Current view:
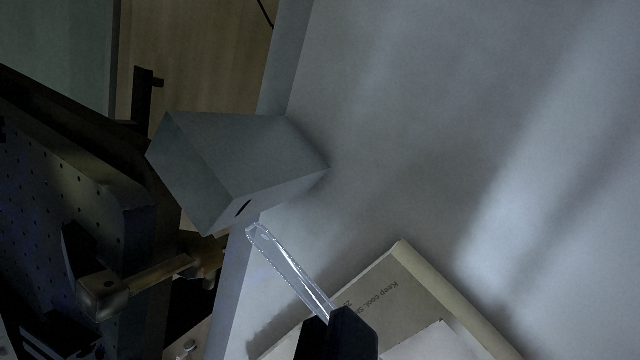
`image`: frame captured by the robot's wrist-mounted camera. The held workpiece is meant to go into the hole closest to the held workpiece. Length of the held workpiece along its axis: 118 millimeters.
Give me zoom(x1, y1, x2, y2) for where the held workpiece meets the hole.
zoom(210, 180, 350, 320)
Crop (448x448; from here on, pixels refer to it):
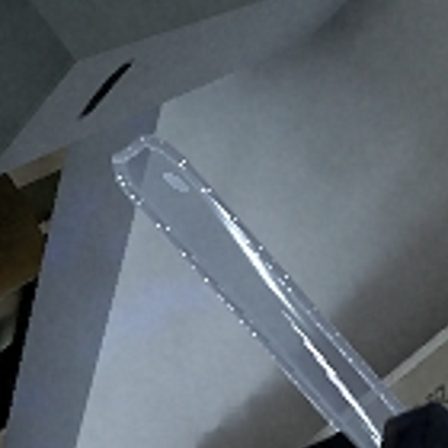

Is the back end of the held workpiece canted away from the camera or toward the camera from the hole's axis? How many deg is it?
19° away

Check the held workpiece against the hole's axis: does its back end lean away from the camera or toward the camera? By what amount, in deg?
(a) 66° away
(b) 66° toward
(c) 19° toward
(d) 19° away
d

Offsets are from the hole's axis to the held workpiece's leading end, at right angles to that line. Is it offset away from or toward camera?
Toward

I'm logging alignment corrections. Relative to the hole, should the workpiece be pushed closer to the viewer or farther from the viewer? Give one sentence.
It should be pushed farther from the viewer.

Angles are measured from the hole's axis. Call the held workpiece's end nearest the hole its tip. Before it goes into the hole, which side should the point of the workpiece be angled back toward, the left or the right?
It should be angled back toward the right.

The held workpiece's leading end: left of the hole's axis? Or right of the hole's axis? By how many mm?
1.9 mm left

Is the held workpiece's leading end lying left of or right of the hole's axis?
Left
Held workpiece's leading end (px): (125, 146)
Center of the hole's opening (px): (103, 90)
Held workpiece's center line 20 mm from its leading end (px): (234, 268)
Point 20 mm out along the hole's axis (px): (199, 216)
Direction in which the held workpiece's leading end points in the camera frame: [-0.62, -0.77, -0.16]
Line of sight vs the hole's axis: 74°
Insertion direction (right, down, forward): [-0.64, -0.75, 0.18]
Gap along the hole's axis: 8.7 mm
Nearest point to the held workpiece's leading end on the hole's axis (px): (144, 144)
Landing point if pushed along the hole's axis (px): (82, 89)
